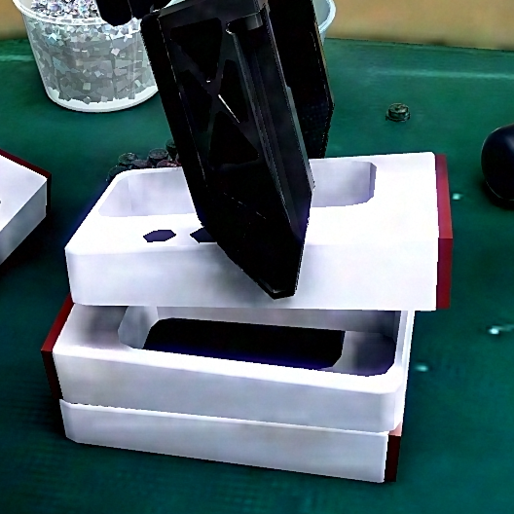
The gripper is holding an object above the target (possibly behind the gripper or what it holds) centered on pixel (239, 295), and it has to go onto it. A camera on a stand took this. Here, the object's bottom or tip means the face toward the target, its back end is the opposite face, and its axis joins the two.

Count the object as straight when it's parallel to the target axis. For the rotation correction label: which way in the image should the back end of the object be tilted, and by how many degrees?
Right, 2°
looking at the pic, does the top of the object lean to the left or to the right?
left
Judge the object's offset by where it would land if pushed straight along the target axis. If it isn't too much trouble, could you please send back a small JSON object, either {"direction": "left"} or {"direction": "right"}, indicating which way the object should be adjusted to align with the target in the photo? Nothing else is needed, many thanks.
{"direction": "left"}
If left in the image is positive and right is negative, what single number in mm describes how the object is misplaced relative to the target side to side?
-7.8 mm
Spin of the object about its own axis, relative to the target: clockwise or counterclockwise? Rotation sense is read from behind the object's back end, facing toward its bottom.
counterclockwise
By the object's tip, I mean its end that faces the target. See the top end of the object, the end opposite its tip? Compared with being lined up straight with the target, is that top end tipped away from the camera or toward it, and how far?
Away from the camera, 14 degrees.
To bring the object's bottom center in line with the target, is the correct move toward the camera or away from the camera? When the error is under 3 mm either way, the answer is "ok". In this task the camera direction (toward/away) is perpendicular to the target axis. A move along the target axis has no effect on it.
ok
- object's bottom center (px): (265, 257)
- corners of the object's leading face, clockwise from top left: (122, 215), (443, 214), (449, 311), (65, 304)
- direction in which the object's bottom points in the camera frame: [0.07, 0.88, 0.47]
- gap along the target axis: 12.5 mm
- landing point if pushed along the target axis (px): (265, 290)
